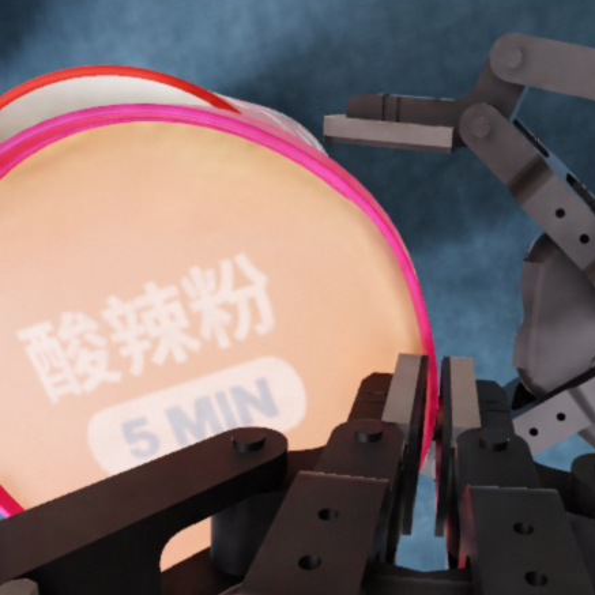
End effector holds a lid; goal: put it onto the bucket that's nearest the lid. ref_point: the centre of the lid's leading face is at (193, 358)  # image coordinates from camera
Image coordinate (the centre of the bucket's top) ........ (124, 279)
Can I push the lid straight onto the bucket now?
No. Shift the lid 25.5 mm left and 13.6 mm up in the image. Then push it straight on.

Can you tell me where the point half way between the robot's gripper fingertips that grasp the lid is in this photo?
(431, 408)

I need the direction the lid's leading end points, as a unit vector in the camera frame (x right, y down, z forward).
[0.01, -0.24, 0.97]

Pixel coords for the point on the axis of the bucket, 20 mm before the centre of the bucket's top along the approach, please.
(87, 302)

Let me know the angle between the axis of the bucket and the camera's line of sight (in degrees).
29

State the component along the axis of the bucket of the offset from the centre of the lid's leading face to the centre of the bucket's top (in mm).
22.2

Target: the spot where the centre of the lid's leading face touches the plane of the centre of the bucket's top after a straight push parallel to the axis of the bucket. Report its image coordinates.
(221, 327)

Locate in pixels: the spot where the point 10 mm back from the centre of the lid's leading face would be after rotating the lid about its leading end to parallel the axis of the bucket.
(178, 374)
